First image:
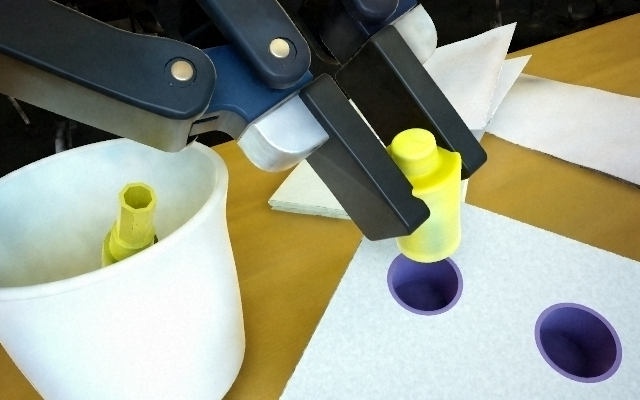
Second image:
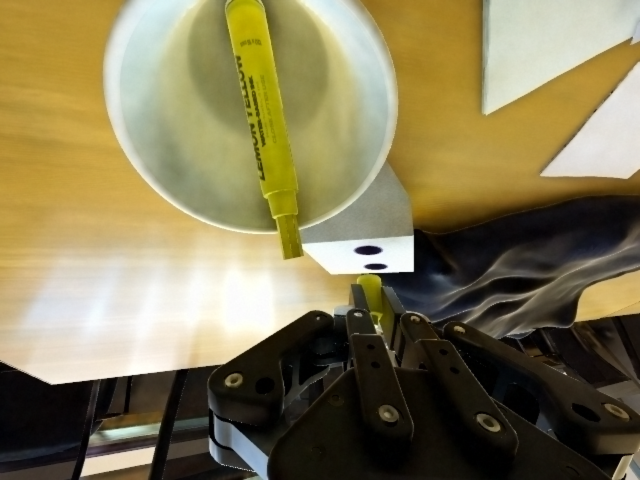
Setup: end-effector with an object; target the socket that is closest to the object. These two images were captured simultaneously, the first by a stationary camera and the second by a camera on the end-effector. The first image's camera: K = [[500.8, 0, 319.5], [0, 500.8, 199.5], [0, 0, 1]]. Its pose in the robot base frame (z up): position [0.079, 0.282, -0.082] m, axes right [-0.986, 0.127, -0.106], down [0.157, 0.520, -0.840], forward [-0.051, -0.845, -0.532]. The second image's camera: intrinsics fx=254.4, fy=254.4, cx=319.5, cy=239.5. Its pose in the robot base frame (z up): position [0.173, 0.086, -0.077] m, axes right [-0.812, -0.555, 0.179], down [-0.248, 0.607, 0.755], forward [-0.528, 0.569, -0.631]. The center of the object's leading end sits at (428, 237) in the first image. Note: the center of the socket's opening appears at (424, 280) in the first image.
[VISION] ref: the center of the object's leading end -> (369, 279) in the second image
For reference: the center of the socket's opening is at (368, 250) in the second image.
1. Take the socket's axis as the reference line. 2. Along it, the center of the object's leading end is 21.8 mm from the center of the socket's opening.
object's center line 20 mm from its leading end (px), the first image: (419, 181)
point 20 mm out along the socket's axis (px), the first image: (433, 244)
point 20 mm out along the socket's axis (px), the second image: (368, 277)
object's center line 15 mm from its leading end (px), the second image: (369, 300)
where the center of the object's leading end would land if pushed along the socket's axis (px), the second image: (368, 249)
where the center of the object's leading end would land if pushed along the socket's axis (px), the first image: (419, 276)
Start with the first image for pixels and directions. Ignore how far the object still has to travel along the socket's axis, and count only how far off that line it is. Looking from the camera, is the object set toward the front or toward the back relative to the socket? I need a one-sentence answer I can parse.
It is set toward the back.
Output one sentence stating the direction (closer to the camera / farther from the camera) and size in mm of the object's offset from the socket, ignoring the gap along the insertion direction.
The object is 1 mm farther from the camera.
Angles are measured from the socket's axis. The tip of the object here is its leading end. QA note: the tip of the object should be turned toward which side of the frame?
Left
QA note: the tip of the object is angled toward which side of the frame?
Right
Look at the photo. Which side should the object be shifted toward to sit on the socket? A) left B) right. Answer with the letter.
B
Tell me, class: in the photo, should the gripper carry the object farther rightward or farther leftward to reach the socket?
It should carry it farther rightward.
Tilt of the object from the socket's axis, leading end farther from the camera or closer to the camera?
closer
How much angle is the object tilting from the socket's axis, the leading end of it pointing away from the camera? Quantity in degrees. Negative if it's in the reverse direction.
-5
